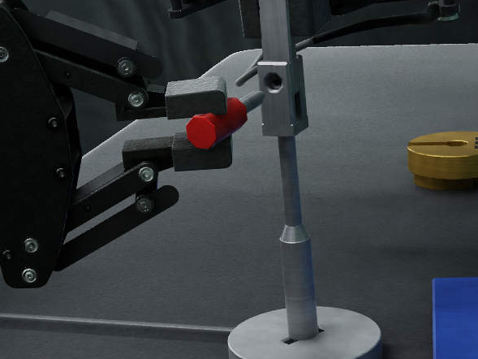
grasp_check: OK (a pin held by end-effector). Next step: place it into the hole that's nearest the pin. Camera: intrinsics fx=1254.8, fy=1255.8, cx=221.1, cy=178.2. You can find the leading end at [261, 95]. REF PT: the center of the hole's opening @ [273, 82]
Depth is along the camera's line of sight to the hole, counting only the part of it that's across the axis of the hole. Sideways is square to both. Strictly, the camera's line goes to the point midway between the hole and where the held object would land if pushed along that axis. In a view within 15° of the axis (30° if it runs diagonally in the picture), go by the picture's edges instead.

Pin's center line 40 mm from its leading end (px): [206, 129]
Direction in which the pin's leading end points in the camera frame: [0.44, -0.31, 0.84]
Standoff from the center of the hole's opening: 15.9 mm
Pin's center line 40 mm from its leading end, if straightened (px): [203, 128]
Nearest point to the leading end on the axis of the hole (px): [252, 94]
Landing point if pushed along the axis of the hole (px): [282, 83]
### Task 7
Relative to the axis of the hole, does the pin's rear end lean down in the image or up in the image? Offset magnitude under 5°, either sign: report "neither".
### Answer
neither
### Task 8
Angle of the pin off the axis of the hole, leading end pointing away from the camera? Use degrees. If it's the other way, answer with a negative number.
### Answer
1
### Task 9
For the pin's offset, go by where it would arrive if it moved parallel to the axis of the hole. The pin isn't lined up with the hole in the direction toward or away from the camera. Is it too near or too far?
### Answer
Too near
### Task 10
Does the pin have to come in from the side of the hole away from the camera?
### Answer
No
